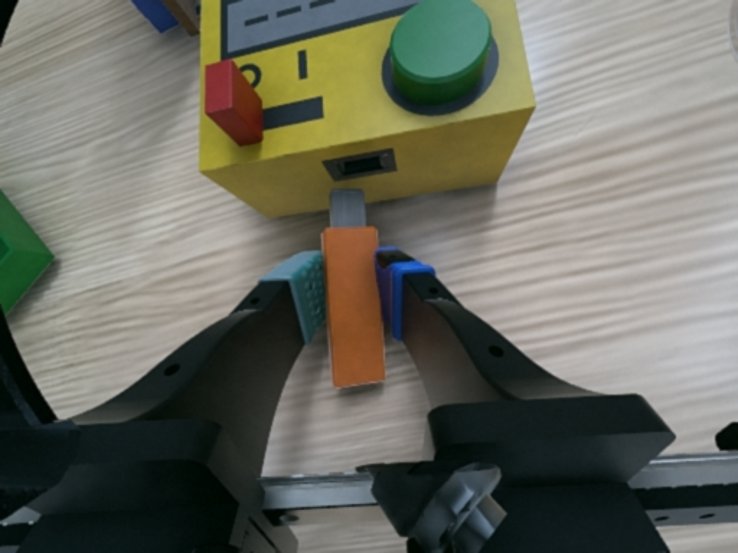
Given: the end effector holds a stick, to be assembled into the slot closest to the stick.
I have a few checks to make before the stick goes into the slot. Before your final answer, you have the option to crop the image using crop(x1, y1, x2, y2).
crop(230, 90, 450, 310)
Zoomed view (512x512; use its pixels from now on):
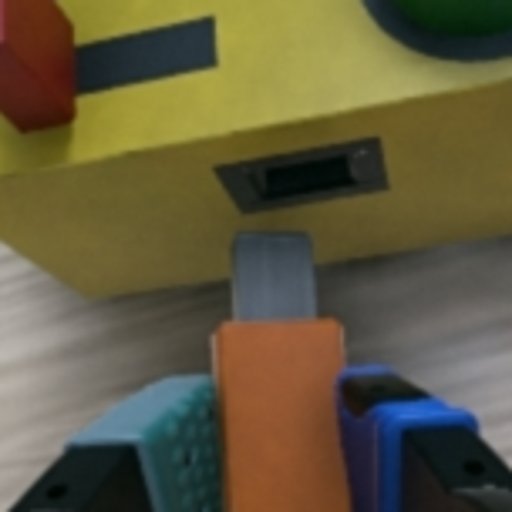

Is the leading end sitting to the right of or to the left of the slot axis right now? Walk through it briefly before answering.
Leading end at (270, 234), slot at (304, 178)
Gap along the axis ≈ 4.6 mm
Pushed straight in, it lands at (267, 207)
Its miss has a component of 39.0 px to the left
Scale that way ≈ 6.53 px/mm
Offset = 39.0 / 6.53 = 6.0 mm
Answer: left

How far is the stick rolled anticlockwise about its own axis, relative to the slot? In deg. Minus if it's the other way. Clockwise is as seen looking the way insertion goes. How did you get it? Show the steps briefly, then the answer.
Across its leading end, its midline runs from (230, 234) to (308, 234)
Matched to the slot, that would run from (231, 238) to (308, 230)
So it's rolled about 23° clockwise
Answer: -23

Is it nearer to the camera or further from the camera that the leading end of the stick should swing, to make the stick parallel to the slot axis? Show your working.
If it were straight, the stick would be seen about 64° from end-on
It's seen about 77° from end-on
Its back end leans 77 - 64 = 13° further from the camera, so its leading end points nearer to the camera
Answer: further

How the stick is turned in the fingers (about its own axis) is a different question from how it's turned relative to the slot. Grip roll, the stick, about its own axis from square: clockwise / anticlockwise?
clockwise

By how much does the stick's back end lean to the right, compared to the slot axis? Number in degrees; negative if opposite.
-1

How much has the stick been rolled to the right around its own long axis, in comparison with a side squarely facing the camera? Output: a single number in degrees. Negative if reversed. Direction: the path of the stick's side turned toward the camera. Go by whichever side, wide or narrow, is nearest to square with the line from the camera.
10

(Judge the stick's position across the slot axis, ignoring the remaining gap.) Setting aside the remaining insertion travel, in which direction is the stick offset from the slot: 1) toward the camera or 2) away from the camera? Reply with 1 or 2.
2

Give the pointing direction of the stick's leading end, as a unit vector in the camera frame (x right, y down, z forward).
[-0.06, -1.00, -0.05]

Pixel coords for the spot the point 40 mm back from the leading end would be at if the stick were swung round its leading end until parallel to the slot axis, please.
(289, 485)
